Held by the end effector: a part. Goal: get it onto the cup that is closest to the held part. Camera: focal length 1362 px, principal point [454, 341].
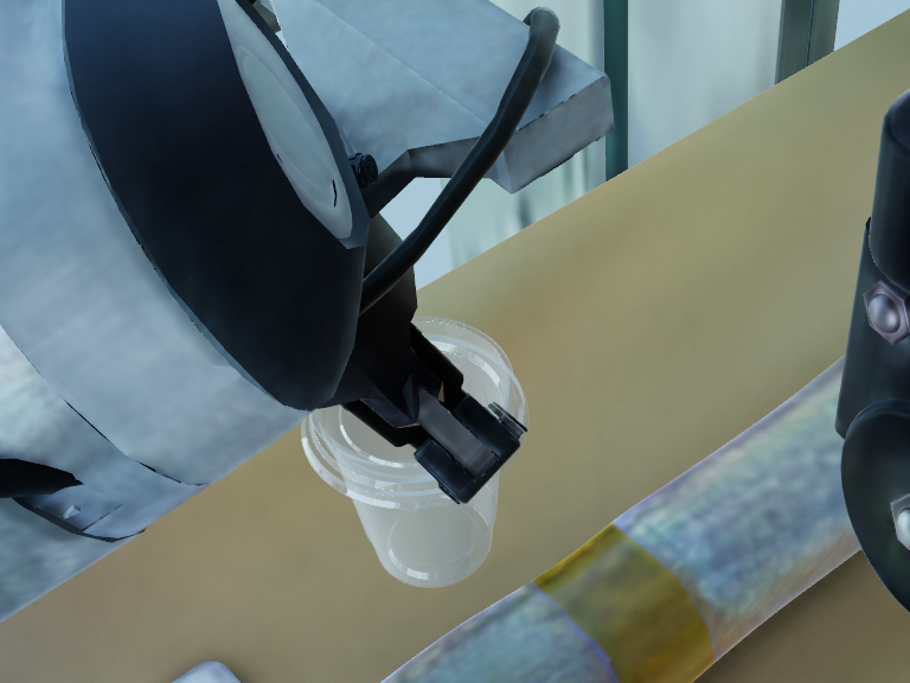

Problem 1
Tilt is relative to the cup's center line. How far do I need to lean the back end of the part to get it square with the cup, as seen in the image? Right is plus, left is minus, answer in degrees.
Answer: -2°
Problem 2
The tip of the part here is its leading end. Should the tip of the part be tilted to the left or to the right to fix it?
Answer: The tip should be tilted to the right.
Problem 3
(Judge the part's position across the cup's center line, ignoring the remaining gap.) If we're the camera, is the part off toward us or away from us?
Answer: toward us
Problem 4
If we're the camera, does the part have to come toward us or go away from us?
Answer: away from us
